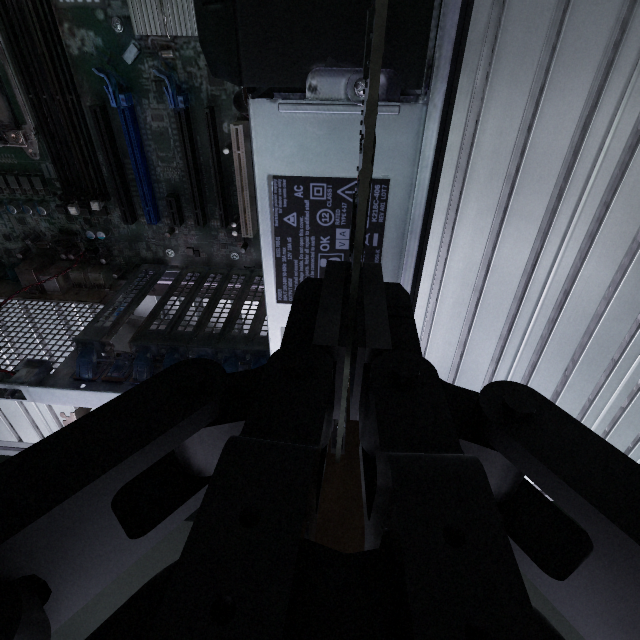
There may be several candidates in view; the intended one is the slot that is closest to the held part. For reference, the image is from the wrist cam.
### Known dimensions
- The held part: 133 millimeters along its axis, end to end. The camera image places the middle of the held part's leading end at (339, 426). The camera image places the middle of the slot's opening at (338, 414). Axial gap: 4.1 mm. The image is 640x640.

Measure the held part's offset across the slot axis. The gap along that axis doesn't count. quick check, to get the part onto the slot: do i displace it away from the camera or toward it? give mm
away from the camera, 9 mm

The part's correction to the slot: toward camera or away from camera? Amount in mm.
Away from camera, 9 mm.
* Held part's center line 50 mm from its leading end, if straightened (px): (345, 321)
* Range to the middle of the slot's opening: 16.8 cm
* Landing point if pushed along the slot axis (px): (338, 432)

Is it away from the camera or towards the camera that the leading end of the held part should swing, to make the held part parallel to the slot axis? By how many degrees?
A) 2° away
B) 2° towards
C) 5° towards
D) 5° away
C
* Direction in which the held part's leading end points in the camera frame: [-0.02, 0.74, 0.67]

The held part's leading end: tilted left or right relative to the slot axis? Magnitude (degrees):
Left, 1°
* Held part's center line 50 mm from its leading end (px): (347, 331)
